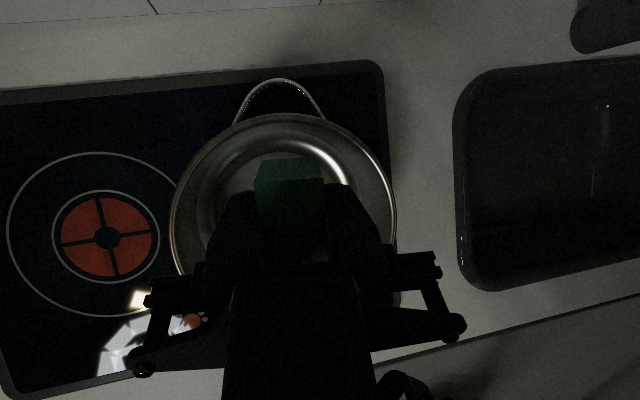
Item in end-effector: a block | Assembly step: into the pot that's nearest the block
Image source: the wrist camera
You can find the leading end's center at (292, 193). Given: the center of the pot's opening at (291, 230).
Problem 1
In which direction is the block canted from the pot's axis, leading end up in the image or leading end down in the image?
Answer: up

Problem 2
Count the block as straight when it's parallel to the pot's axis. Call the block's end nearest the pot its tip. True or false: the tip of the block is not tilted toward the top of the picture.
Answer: False

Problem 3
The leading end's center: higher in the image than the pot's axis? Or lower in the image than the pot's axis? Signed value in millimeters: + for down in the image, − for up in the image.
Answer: -20.9

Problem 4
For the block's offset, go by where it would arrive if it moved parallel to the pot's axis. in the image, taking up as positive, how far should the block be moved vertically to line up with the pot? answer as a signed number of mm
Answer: -20.9 mm

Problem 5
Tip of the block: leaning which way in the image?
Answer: Right

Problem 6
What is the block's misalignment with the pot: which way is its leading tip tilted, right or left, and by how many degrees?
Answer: Right, 6.5 degrees
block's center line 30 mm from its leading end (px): (292, 216)
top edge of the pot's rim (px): (289, 119)
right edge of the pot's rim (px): (392, 225)
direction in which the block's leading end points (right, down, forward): [-0.09, -0.34, 0.94]
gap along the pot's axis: 6.2 mm
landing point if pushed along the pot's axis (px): (290, 191)
